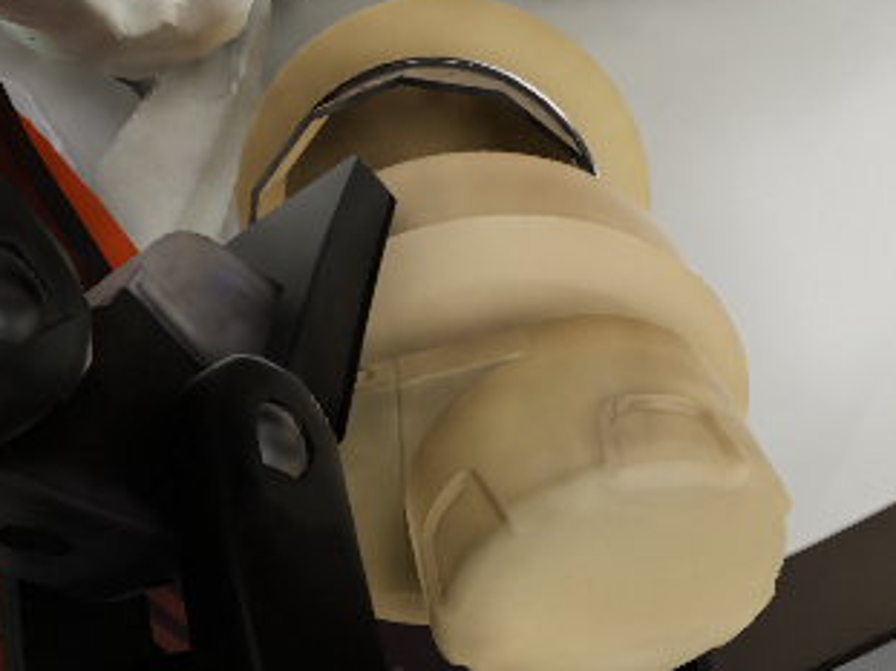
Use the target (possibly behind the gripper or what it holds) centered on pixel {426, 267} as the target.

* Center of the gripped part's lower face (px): [468, 374]
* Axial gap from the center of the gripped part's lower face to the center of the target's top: 20.4 mm
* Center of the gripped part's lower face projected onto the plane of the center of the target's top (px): [472, 321]

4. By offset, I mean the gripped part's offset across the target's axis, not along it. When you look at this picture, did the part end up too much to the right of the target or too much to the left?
right

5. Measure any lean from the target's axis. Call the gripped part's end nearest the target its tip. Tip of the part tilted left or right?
Left

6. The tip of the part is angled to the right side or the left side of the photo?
It is angled to the left side.

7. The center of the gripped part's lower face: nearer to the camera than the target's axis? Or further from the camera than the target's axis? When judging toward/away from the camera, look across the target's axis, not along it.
Further

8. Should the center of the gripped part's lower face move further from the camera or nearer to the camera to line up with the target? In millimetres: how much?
Nearer, 8.3 mm

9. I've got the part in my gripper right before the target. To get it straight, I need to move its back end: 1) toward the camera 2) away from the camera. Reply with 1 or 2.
1

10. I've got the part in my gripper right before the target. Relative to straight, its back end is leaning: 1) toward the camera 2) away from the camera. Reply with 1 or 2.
2
